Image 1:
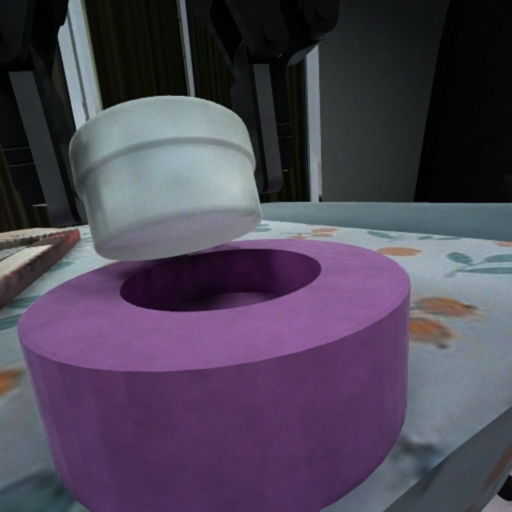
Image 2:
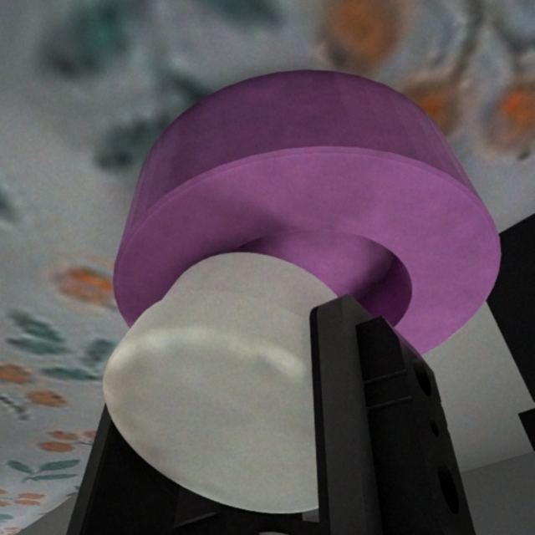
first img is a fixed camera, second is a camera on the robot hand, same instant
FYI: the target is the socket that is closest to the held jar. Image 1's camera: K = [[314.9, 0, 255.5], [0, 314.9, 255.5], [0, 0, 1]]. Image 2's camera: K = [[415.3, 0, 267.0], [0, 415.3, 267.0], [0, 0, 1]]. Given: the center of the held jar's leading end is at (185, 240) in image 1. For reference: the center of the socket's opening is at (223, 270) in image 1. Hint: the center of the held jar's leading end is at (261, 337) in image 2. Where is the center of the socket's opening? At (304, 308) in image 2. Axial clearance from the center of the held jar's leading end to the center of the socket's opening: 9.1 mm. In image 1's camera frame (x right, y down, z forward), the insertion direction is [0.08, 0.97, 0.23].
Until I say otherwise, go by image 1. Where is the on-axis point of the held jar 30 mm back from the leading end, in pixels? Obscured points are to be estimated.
(164, 150)
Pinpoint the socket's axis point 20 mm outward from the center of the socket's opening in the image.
(215, 203)
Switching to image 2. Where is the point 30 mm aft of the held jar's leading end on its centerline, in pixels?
(224, 439)
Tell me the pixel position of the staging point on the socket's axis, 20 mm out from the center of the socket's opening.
(312, 376)
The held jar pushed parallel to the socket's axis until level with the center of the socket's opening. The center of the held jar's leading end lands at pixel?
(260, 307)
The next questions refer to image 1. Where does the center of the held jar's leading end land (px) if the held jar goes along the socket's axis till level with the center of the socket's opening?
(189, 269)
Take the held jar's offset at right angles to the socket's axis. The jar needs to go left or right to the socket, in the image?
Right
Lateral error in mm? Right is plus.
-10.0 mm
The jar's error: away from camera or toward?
Away from the camera.
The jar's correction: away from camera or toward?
Toward the camera.
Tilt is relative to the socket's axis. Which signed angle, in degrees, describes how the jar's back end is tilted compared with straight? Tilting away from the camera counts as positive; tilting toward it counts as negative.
+20°
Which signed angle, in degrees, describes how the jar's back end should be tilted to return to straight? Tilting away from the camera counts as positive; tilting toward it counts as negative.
-20°
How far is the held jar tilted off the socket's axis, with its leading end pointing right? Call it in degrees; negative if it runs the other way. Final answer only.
6
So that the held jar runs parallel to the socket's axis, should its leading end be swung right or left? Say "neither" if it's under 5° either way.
Left
